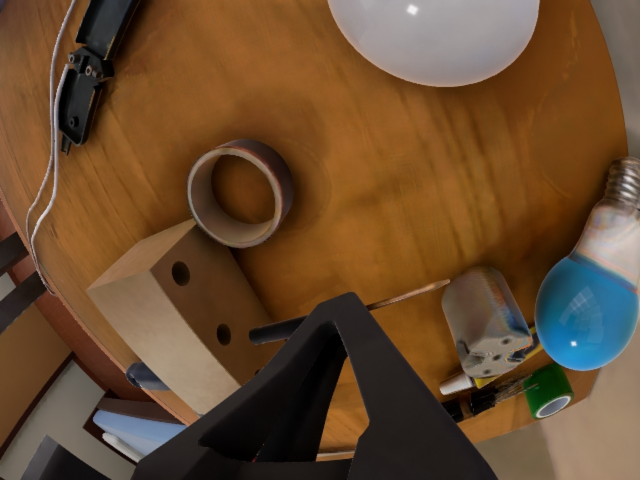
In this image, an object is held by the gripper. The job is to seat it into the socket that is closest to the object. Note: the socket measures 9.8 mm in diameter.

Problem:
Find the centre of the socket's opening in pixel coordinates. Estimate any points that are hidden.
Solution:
x=224, y=334
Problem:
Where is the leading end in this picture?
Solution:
x=254, y=336
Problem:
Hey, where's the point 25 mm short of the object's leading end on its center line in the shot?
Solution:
x=301, y=325
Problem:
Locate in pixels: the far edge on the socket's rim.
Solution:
x=230, y=334
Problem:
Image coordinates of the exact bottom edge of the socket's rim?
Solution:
x=225, y=345
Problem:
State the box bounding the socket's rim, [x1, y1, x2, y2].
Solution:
[216, 323, 230, 345]
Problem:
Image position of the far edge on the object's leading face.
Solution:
x=260, y=335
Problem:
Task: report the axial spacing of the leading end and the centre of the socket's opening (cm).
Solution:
1.41
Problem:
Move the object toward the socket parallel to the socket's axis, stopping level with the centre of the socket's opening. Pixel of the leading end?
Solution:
x=228, y=339
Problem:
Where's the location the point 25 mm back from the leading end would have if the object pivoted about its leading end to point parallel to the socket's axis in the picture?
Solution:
x=308, y=329
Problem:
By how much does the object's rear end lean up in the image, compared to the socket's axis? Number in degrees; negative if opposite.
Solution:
4.3
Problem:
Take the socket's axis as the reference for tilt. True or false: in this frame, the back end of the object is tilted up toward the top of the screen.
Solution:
True
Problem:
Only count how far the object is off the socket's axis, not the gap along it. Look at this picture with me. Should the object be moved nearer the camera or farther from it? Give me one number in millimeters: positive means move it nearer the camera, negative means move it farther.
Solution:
+2.4 mm
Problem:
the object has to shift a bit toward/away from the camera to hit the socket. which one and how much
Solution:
toward, 2.4 mm
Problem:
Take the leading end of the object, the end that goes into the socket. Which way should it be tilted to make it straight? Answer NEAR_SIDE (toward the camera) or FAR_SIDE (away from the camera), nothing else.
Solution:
NEAR_SIDE
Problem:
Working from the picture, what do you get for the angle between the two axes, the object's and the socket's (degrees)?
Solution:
12.4
